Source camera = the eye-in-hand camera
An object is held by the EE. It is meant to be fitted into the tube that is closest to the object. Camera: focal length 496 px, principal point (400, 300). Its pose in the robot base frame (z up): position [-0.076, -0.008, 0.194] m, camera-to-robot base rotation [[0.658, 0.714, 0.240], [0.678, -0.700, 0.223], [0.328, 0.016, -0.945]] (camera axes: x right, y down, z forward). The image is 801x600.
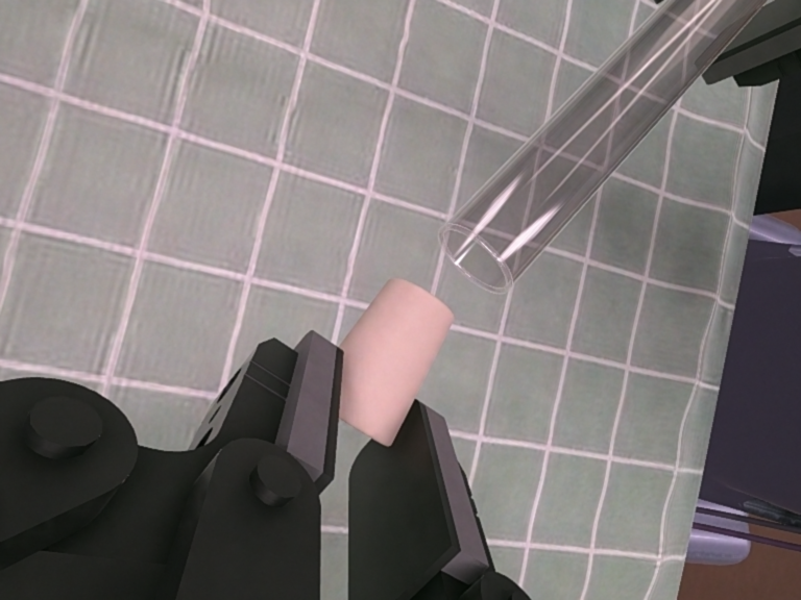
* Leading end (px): (421, 298)
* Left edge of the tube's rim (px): (442, 234)
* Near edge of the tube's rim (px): (484, 249)
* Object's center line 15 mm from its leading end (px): (382, 362)
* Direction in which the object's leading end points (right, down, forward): [0.52, -0.83, 0.22]
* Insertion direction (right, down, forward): [0.67, -0.70, 0.24]
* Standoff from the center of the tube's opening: 14.2 mm
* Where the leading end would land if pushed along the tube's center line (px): (467, 250)
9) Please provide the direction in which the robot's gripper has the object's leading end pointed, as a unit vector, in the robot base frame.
[-0.19, 0.98, -0.05]
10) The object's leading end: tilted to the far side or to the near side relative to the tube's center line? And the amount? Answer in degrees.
1.1° to the near side
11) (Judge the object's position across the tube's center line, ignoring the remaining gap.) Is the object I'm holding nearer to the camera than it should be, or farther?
It's nearer than it should be.
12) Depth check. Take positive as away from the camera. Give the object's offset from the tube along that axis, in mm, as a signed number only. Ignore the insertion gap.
-2.9
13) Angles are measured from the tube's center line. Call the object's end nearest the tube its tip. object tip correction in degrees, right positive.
11.4
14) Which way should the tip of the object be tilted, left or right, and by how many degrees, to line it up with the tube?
Right, 11.4 degrees
